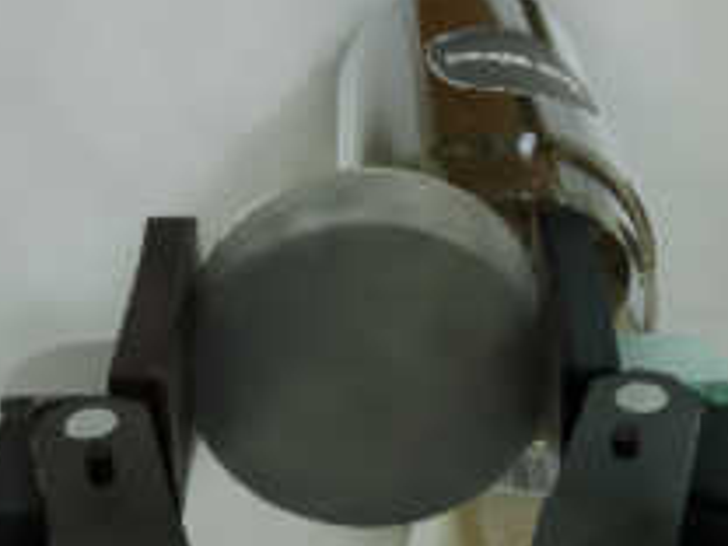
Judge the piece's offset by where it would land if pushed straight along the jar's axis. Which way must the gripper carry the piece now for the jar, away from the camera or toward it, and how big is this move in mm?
Away from the camera, 3.2 mm.
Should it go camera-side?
No.
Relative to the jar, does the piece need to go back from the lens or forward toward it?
Back from the lens, 3.2 mm.
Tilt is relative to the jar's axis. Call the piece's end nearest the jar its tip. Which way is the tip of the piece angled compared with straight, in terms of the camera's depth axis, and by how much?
Toward the camera, 2°
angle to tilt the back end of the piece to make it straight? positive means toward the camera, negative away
+2°
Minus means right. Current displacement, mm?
17.9 mm
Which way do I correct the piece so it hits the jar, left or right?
right
